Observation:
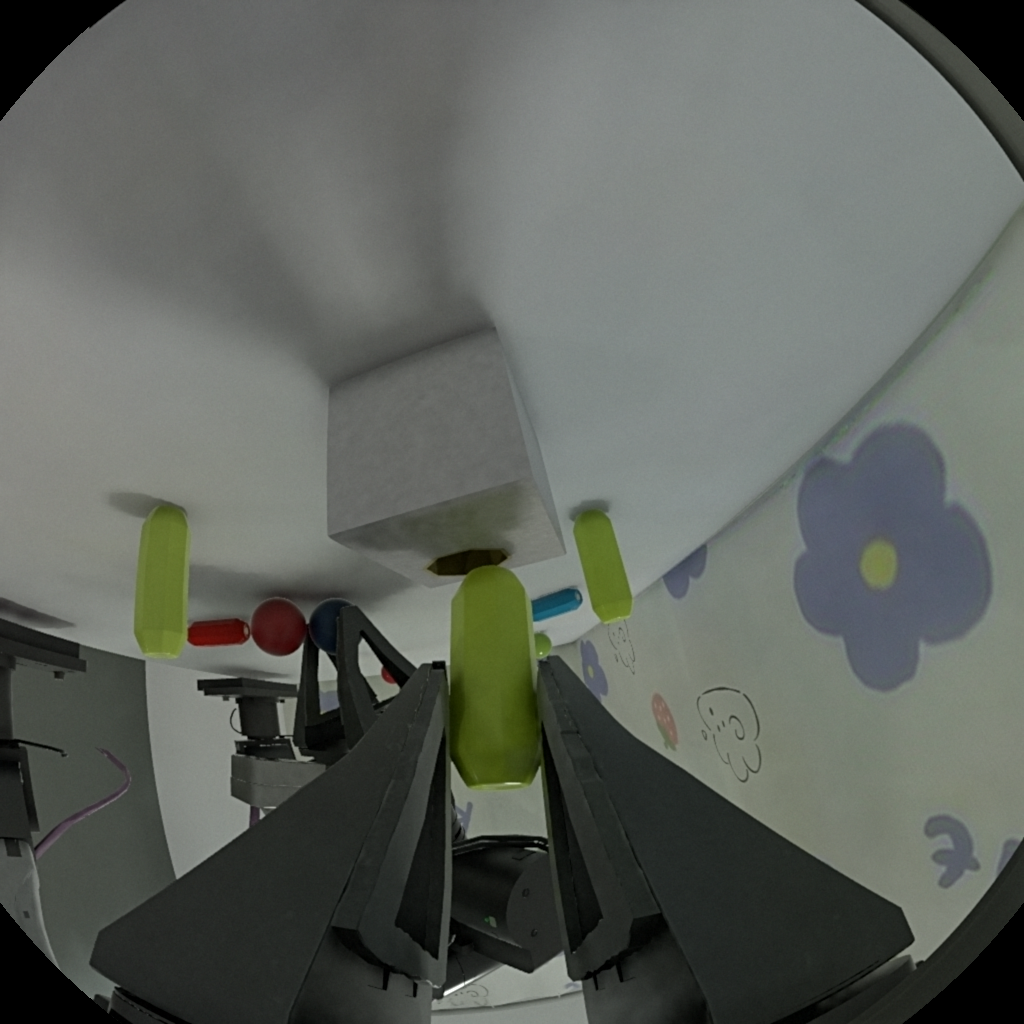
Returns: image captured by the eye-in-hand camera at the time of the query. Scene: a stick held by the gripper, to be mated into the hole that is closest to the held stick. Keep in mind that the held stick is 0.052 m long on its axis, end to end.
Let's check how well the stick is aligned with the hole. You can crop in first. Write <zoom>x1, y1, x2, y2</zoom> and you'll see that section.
<zoom>330, 420, 750, 840</zoom>
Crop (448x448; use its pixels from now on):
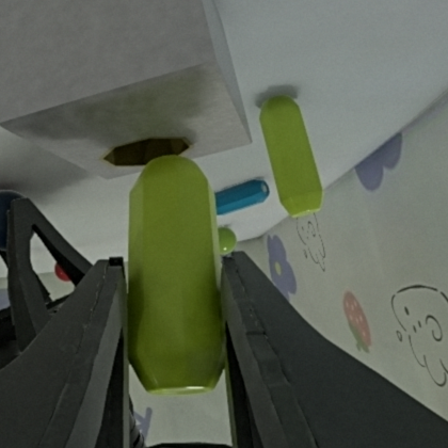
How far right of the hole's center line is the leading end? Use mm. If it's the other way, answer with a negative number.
5.2
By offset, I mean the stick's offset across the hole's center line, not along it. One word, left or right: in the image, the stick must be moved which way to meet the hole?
left
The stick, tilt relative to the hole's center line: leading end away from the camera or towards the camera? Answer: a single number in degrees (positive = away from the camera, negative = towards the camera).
19
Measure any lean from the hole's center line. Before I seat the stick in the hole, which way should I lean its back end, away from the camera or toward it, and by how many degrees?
Away from the camera, by 19 degrees.
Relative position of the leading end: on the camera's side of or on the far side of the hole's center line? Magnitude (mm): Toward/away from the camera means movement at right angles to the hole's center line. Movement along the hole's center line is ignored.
far side, 0.3 mm
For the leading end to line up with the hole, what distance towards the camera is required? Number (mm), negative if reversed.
0.3
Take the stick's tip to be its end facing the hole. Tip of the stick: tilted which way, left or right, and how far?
8° to the right
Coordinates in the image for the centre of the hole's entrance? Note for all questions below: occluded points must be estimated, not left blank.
(146, 153)
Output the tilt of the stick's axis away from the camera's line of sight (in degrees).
57°
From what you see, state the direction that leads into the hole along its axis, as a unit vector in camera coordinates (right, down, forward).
[-0.19, -0.90, 0.39]
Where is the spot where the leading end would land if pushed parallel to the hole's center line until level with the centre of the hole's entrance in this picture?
(167, 149)
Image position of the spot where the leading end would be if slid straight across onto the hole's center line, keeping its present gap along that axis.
(150, 173)
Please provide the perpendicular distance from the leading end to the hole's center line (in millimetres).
5.2 mm
